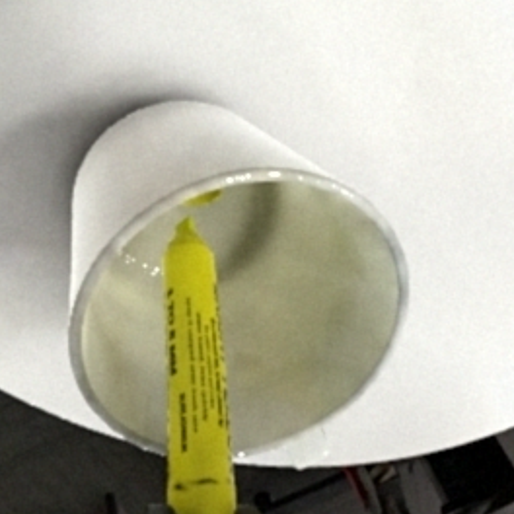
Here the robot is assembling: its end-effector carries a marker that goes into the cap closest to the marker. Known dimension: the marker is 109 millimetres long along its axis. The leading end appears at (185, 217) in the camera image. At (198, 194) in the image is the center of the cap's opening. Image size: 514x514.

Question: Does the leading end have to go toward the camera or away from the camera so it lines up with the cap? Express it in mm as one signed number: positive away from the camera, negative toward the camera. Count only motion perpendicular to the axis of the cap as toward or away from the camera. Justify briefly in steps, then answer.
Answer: Leading end at (185, 217), cap at (198, 194)
Gap along the axis ≈ 5.4 mm
Pushed straight in, it lands at (183, 202)
Its miss has a component of 5.2 px away from the camera
Scale that way ≈ 1.31 px/mm
Offset = 5.2 / 1.31 = 4.0 mm
So: -4.0
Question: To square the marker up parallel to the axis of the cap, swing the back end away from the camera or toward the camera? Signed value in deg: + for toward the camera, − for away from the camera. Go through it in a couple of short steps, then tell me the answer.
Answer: If it were straight, the marker would be seen about 66° from end-on
It's seen about 52° from end-on
Its back end leans 66 - 52 = 14° toward the camera, so its leading end points away from the camera
So: -14
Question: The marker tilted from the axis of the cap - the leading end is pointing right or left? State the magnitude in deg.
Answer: right, 4°
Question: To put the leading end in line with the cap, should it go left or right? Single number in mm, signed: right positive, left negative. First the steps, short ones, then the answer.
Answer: Leading end at (185, 217), cap at (198, 194)
Gap along the axis ≈ 5.4 mm
Pushed straight in, it lands at (183, 202)
Its miss has a component of 16.4 px left
Scale that way ≈ 3.09 px/mm
Offset = 16.4 / 3.09 = 5.3 mm
So: 5.3
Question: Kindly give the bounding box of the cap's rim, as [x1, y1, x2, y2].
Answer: [175, 184, 220, 204]
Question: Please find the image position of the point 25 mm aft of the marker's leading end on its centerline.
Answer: (191, 282)
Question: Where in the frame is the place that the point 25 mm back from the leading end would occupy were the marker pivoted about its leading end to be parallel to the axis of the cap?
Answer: (197, 289)
